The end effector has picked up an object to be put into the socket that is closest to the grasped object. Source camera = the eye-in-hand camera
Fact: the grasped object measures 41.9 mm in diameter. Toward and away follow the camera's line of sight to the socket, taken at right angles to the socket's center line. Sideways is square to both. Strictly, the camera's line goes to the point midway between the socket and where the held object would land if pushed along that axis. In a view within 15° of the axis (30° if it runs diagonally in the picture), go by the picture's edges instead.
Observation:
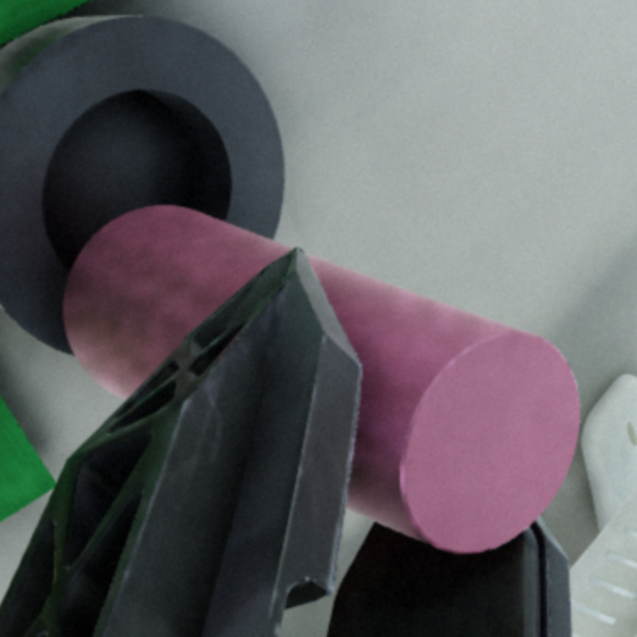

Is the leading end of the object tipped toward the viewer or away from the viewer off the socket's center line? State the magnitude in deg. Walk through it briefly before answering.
Leading end at x=162, y=305
50 mm back along its center line: x=268, y=353
If it were straight, that would be at x=310, y=390
The difference has a component of 48.9 px toward the viewer
At about 4.7 px/mm, that's 48.9 / 4.7 = 10.4 mm
Its tail end leans asin(10.4 / 50) = 12° that way, so its leading end points away from the viewer
Final answer: away, 12 degrees
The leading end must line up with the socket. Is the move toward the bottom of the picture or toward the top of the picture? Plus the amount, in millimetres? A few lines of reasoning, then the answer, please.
Leading end at x=162, y=305, socket at x=141, y=194
Gap along the axis ≈ 10.7 mm
Pushed straight in, it lands at x=139, y=291
Its miss has a component of 87.8 px toward the bottom of the picture
Scale that way ≈ 4.65 px/mm
Offset = 87.8 / 4.65 = 18.9 mm
Final answer: up, 18.9 mm
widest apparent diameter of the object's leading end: 201 px
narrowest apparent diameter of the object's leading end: 189 px
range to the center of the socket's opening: 18.7 cm
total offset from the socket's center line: 21.6 mm
